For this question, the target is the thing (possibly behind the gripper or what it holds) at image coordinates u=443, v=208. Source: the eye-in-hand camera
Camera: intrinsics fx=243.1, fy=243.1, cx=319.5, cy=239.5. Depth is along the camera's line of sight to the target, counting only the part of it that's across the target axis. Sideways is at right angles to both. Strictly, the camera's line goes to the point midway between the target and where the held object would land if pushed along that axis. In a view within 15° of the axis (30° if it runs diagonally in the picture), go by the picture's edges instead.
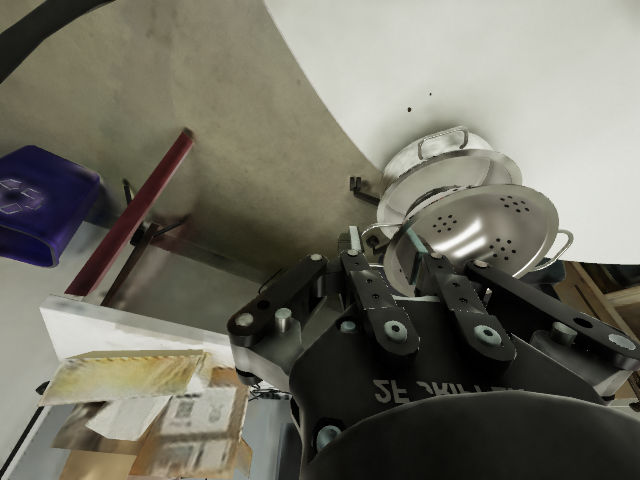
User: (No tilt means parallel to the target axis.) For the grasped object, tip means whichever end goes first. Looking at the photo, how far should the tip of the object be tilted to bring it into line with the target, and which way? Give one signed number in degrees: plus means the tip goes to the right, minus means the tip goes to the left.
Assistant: 7°
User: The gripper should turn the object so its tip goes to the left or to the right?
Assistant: So the tip goes to the right.
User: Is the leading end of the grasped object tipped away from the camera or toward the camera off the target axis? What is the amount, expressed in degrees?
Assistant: 8° away
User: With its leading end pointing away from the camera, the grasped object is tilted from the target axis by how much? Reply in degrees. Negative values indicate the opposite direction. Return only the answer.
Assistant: +8
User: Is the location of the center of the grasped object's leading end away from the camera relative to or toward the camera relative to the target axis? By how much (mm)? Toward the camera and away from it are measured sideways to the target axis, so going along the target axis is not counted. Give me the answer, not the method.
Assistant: 0.5 mm away
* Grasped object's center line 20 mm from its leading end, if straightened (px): (449, 239)
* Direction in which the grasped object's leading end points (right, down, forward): [0.02, -0.65, 0.76]
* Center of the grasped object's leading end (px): (441, 218)
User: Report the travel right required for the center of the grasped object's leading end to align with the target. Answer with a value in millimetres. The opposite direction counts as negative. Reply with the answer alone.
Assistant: +3.9
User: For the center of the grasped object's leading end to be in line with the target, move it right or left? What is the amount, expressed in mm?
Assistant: 3.9 mm right
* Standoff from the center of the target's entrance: 7.6 mm
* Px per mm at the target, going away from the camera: 0.9
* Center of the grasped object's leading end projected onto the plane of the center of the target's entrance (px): (438, 211)
